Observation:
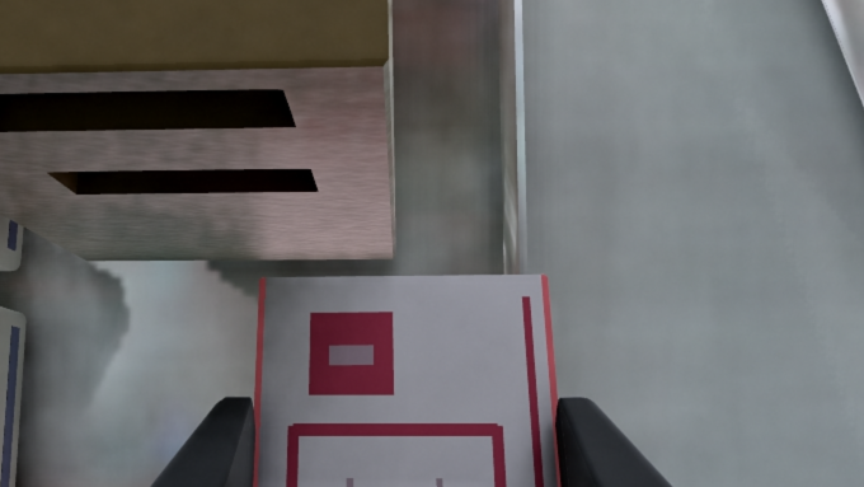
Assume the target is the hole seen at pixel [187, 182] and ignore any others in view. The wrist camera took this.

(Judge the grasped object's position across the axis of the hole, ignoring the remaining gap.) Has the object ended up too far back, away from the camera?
No

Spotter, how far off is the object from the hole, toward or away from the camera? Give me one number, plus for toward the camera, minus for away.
+9.4 mm

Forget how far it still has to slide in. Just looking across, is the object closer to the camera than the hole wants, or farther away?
closer

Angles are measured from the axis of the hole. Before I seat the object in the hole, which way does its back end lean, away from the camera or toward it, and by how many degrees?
Toward the camera, by 12 degrees.

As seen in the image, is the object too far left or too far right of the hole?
Too far right

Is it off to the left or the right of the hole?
right

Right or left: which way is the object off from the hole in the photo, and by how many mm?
Right, 24.8 mm
